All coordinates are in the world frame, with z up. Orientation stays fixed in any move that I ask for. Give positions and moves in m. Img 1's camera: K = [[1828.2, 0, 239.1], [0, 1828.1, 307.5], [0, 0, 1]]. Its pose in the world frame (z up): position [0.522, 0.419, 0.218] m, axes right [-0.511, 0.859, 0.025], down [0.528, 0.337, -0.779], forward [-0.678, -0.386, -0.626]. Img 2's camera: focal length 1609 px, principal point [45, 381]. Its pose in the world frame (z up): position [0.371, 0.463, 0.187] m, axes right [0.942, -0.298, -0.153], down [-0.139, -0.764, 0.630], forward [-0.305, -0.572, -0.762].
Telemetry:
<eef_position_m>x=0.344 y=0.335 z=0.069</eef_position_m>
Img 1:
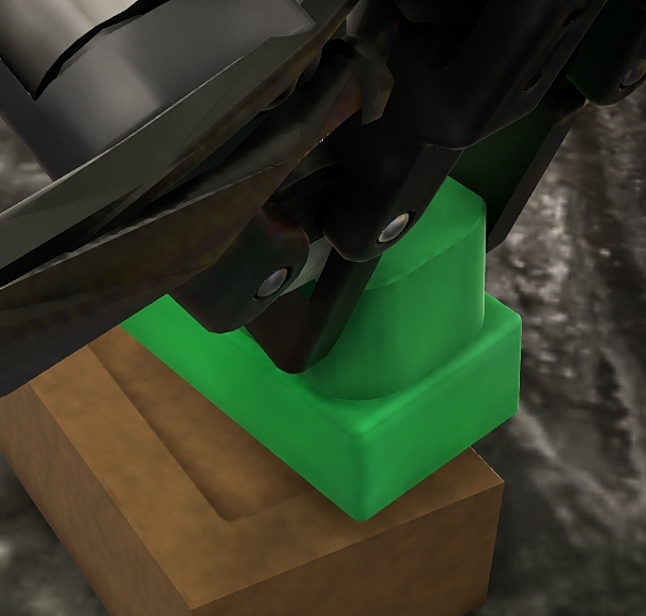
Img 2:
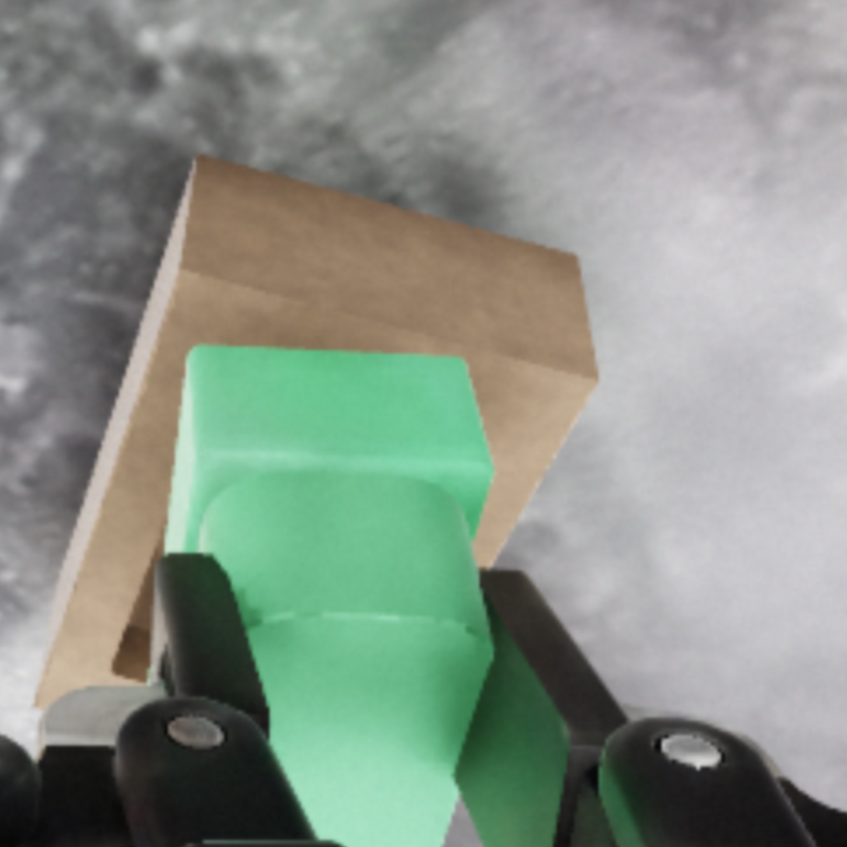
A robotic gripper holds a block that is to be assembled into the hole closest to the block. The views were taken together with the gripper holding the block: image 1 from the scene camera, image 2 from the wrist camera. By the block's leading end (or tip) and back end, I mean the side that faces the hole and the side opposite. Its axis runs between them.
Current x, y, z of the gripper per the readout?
x=0.344 y=0.335 z=0.069

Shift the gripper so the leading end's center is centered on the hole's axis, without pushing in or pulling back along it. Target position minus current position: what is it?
x=-0.007 y=-0.018 z=0.000
